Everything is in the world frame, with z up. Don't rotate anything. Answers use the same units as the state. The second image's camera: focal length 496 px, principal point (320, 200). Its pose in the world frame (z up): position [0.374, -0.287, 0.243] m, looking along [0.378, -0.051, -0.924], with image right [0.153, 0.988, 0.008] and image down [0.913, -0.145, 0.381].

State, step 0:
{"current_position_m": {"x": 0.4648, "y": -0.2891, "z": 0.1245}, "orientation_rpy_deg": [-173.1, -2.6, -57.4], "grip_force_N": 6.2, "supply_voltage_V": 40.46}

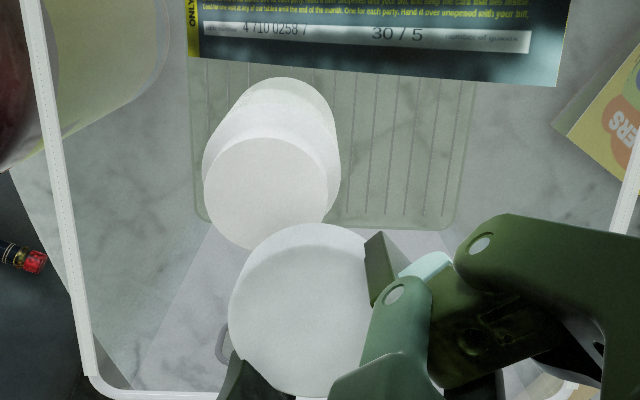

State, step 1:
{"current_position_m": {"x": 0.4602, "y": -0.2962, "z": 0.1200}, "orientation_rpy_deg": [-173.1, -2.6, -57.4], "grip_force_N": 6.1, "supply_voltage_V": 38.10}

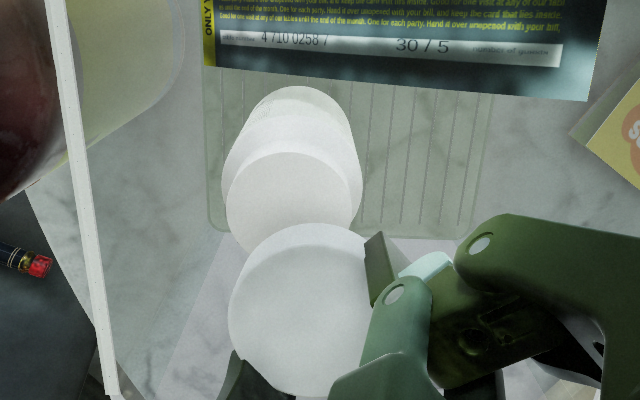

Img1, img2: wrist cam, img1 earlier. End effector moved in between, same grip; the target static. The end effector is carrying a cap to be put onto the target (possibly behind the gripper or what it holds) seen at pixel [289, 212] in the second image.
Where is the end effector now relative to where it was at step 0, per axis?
{"x": -0.0046, "y": -0.0071, "z": -0.0045}
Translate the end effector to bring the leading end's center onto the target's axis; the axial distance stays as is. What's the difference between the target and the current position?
{"x": -0.0192, "y": -0.0057, "z": 0.0000}
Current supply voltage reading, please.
38.10 V
